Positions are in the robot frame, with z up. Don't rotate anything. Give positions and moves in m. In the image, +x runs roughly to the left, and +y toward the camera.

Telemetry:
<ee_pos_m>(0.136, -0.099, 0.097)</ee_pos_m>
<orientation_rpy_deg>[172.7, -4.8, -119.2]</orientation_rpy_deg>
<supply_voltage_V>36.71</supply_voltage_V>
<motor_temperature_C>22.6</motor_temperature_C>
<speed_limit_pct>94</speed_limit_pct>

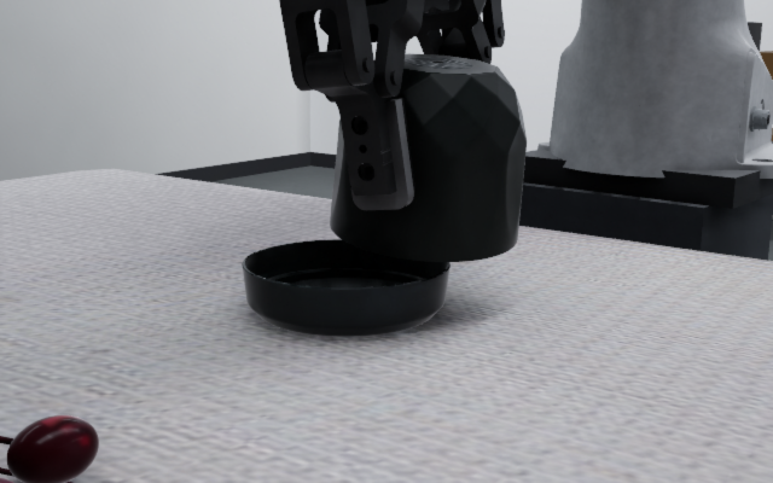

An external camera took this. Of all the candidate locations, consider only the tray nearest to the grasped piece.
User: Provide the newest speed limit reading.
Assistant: 94%
